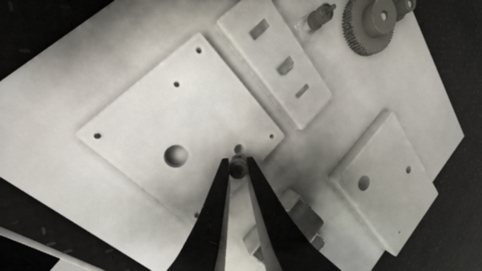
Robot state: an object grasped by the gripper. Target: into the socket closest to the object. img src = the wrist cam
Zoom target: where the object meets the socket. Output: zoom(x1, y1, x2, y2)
zoom(190, 110, 290, 210)
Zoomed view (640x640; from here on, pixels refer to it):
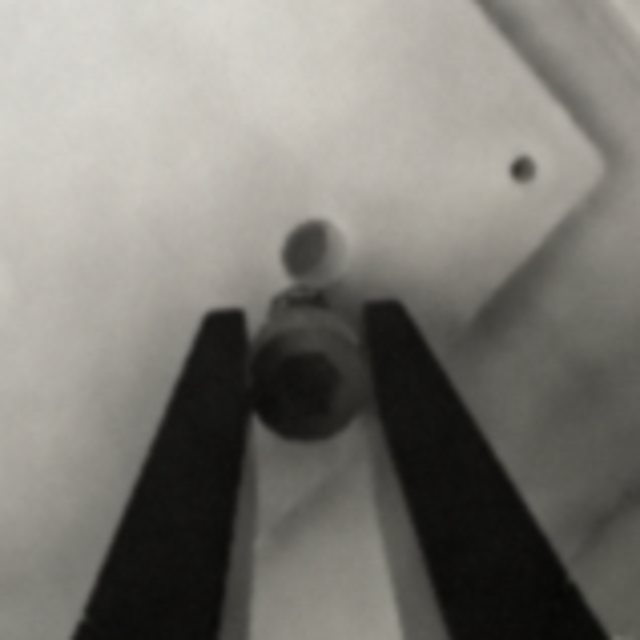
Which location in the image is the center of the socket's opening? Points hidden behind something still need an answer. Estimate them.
(316, 254)
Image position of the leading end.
(299, 315)
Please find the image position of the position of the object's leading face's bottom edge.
(299, 346)
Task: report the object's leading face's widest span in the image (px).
64
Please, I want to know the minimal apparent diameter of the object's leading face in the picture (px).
61
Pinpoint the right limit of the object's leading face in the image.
(331, 315)
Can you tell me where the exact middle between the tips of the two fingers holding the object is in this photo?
(291, 330)
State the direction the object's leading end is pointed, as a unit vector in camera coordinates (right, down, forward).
[-0.06, -0.12, 0.99]
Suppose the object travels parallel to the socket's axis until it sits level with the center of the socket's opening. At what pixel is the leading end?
(293, 310)
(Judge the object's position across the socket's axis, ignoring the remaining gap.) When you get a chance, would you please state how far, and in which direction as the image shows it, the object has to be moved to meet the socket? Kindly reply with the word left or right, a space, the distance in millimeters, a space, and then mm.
right 3 mm
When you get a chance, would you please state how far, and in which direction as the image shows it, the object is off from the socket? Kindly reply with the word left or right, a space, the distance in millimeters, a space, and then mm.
left 3 mm
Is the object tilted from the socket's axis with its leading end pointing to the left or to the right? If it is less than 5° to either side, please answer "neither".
Right
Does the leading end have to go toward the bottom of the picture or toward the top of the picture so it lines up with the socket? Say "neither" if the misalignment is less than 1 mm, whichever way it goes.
Up
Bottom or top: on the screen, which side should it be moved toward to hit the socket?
top
